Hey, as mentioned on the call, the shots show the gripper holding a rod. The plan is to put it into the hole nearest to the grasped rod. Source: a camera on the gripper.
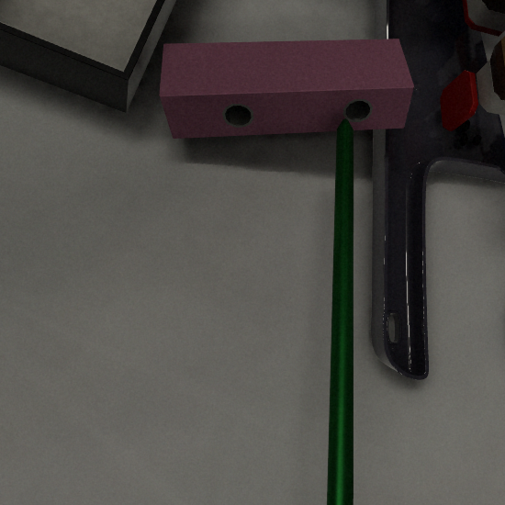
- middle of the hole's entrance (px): (357, 110)
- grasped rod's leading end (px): (345, 120)
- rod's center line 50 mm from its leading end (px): (344, 193)
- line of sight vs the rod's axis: 43 deg
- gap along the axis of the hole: 7 mm
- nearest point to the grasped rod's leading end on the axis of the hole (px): (359, 119)
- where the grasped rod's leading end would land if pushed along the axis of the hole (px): (343, 112)
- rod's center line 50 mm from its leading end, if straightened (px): (359, 192)
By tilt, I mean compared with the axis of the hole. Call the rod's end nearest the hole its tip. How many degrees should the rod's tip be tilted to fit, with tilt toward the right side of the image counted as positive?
-9°
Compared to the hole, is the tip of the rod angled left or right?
Right.
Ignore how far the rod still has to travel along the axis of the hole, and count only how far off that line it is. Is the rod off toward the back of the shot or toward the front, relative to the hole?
Toward the front
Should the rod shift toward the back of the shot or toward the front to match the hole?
Toward the back
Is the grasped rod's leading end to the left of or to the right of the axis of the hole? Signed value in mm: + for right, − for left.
-8
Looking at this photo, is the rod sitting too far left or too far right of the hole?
It's sitting too far left.
